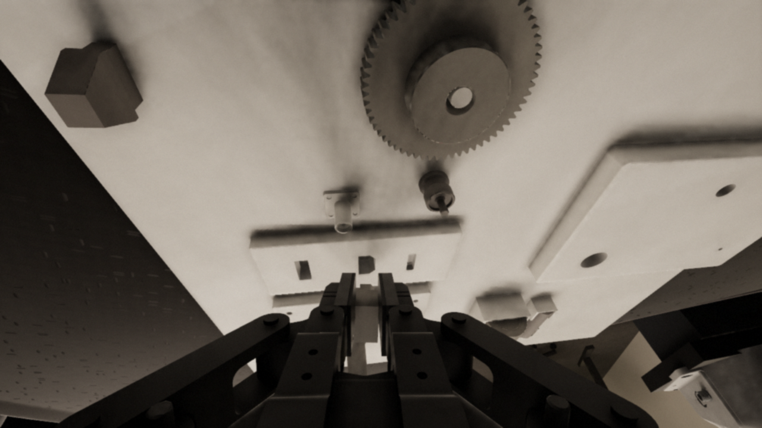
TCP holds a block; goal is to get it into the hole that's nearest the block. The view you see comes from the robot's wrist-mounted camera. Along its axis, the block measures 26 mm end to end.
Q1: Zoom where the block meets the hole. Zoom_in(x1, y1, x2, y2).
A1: zoom_in(300, 240, 420, 360)
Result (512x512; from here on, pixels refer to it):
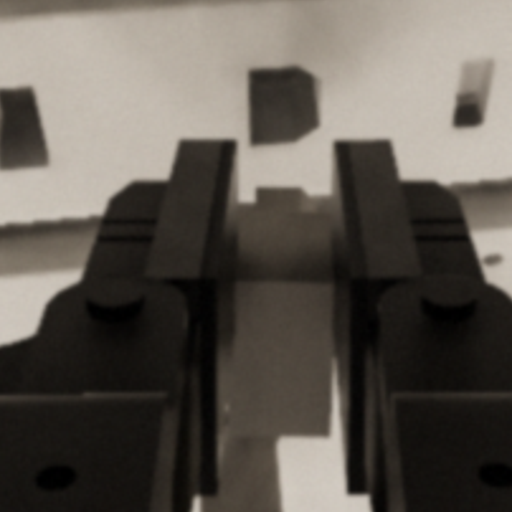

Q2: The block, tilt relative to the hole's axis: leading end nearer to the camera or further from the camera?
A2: Further

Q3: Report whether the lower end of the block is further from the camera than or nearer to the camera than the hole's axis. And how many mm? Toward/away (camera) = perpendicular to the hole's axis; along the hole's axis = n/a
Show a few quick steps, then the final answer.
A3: Leading end at (284, 242), hole at (285, 107)
Gap along the axis ≈ 16.7 mm
Pushed straight in, it lands at (273, 137)
Its miss has a component of 28.9 px further from the camera
Scale that way ≈ 3.94 px/mm
Offset = 28.9 / 3.94 = 7.3 mm
Final answer: 7.3 mm further

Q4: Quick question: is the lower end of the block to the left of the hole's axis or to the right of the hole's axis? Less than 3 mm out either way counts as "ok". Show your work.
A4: Leading end at (284, 242), hole at (285, 107)
Gap along the axis ≈ 16.7 mm
Pushed straight in, it lands at (273, 137)
Its miss has a component of 14.9 px to the left
Scale that way ≈ 7.03 px/mm
Offset = 14.9 / 7.03 = 2.1 mm
Final answer: ok
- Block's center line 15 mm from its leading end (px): (282, 306)
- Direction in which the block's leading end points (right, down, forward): [-0.03, -0.28, 0.96]
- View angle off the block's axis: 31°
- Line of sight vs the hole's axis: 56°
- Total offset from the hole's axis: 7.6 mm
